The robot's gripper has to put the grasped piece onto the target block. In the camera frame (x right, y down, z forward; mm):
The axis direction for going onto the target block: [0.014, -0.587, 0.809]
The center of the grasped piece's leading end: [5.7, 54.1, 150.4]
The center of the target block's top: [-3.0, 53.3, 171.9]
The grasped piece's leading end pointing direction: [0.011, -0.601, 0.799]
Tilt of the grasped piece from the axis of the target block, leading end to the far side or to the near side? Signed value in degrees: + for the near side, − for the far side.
1

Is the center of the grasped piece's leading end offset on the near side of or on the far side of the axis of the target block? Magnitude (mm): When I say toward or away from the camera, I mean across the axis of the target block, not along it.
Near side, 12 mm

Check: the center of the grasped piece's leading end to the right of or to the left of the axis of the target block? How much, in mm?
Right, 9 mm

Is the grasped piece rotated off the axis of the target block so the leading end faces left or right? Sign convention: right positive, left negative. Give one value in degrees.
0
